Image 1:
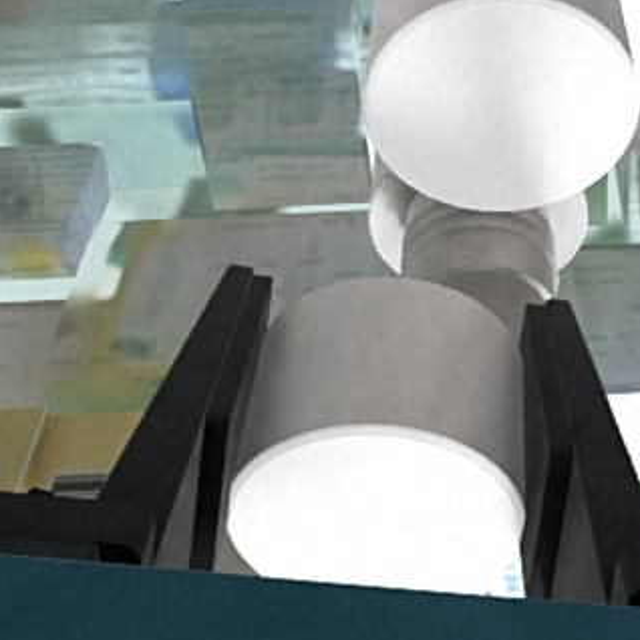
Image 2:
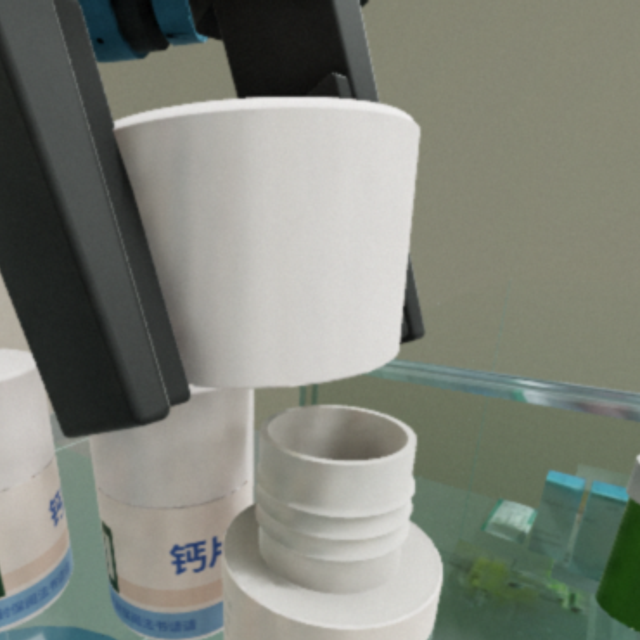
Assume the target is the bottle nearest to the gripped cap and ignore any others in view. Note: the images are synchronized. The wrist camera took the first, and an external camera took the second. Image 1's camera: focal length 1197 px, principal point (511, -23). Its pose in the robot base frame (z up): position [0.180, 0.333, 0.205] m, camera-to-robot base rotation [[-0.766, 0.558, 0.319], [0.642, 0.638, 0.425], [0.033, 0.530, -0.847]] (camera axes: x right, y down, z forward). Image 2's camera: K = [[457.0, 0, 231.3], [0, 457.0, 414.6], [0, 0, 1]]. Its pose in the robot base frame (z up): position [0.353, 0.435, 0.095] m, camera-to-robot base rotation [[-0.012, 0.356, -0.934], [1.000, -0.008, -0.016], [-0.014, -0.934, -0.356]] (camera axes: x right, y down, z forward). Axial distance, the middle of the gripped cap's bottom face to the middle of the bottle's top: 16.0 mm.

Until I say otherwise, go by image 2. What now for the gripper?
Shift the gripped cap 13 mm to the right and 8 mm further from the camera. Then slide it straight on.

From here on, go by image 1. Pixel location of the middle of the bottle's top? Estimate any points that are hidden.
(479, 320)

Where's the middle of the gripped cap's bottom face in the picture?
(391, 370)

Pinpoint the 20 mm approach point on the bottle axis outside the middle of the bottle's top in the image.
(481, 420)

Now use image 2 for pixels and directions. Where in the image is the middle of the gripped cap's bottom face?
(254, 346)

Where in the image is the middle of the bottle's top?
(335, 430)

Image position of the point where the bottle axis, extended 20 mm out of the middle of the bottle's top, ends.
(344, 312)

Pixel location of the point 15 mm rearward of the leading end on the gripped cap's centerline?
(251, 237)

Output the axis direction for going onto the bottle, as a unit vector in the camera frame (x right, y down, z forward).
[0.01, 0.93, 0.36]

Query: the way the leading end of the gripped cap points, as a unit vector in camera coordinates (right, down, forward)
[0.04, 0.93, 0.37]

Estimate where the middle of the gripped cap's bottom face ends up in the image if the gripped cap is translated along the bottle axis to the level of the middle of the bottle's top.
(253, 445)

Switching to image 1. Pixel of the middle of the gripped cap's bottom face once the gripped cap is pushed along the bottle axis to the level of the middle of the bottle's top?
(396, 291)

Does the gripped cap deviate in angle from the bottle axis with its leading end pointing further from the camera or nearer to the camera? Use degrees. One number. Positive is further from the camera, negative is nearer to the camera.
0.6
